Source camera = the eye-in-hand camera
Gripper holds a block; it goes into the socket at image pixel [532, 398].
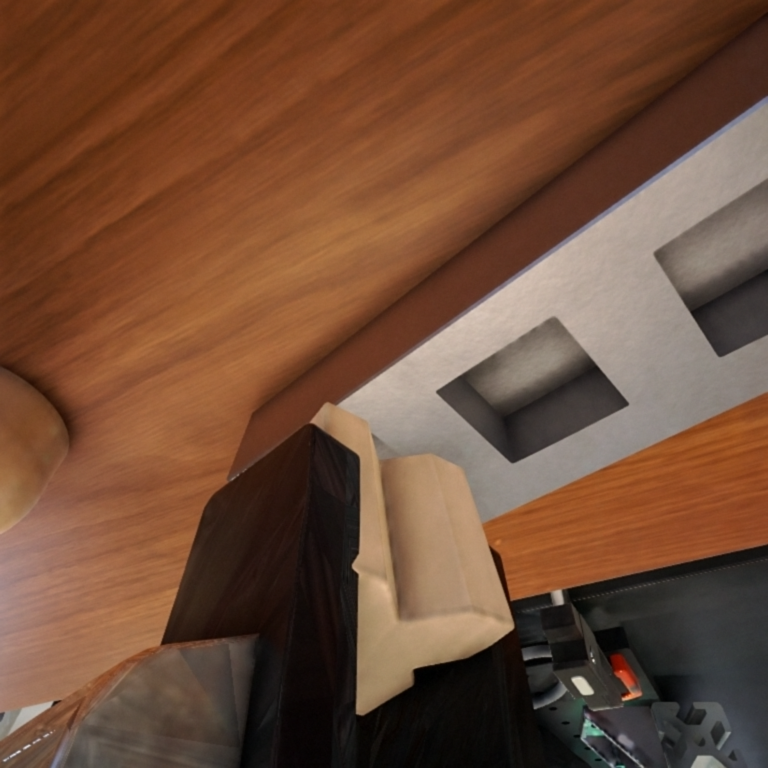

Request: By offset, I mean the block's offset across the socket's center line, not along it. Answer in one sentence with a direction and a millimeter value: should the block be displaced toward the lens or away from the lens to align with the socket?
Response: It should be displaced 8 mm away from the lens.

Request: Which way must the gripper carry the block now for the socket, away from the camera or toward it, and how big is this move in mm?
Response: Away from the camera, 8 mm.

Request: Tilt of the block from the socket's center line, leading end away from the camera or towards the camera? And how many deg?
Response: Away, 3 degrees

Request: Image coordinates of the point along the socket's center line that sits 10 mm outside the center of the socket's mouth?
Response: (541, 434)

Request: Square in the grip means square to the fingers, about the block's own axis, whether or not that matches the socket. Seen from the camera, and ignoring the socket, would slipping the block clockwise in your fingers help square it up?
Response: Yes

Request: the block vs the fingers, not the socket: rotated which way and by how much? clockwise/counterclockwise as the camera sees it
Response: counterclockwise, 11°

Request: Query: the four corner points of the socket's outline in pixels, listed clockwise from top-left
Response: (434, 391), (556, 313), (630, 404), (512, 464)

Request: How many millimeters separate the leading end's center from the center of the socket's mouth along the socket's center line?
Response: 27 mm

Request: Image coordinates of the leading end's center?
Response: (352, 488)

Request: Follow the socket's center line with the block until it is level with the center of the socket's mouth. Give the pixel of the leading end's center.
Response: (367, 378)

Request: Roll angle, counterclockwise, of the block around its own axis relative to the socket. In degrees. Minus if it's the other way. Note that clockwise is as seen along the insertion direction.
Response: 11

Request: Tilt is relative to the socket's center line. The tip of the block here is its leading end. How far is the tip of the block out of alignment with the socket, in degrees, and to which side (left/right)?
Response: 9 degrees, left

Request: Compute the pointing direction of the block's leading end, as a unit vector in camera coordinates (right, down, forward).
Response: [-0.10, -0.56, 0.82]
